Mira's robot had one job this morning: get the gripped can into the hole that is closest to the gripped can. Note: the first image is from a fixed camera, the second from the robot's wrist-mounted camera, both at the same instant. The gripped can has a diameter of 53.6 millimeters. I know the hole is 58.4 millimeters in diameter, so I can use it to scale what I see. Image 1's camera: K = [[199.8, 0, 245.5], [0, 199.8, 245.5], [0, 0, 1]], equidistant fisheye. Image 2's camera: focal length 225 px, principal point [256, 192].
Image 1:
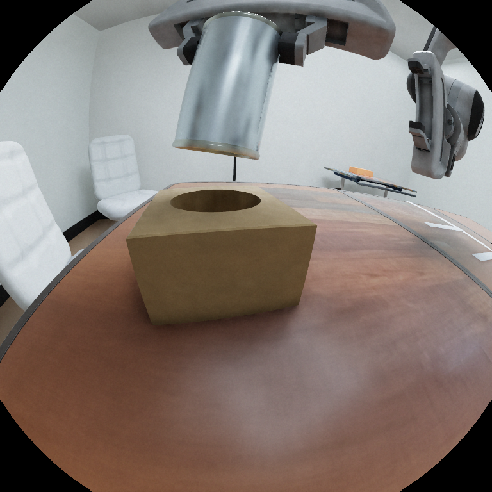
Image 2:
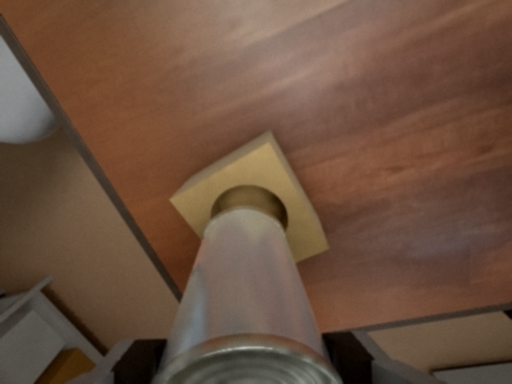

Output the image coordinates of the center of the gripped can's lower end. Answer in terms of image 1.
[215, 152]
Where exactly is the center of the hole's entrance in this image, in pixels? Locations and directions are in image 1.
[215, 198]
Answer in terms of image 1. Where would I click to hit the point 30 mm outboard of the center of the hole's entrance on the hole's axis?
[215, 151]
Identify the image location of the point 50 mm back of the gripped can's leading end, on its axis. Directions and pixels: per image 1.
[231, 79]
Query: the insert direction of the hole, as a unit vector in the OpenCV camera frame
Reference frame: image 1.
[-0.04, 0.89, 0.46]
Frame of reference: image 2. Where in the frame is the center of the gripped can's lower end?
[244, 245]
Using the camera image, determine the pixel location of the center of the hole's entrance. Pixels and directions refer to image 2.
[249, 220]
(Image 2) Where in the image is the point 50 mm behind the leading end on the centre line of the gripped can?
[245, 307]
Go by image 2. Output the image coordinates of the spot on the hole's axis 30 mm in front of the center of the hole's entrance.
[244, 245]
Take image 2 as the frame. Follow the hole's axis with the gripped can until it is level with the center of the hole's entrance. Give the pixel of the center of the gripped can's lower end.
[249, 220]
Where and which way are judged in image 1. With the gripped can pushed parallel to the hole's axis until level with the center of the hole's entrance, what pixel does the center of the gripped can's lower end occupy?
[215, 198]
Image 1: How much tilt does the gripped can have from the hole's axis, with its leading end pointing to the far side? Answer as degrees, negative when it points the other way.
-3
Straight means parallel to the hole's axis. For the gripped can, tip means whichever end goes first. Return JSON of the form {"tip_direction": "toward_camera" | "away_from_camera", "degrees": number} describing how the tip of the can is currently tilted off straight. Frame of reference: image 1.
{"tip_direction": "toward_camera", "degrees": 3}
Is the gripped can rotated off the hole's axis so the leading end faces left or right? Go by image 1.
Left
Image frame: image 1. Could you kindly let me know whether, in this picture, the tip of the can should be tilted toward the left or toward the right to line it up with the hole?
The tip should be tilted toward the right.
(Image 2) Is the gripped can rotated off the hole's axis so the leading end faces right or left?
Left
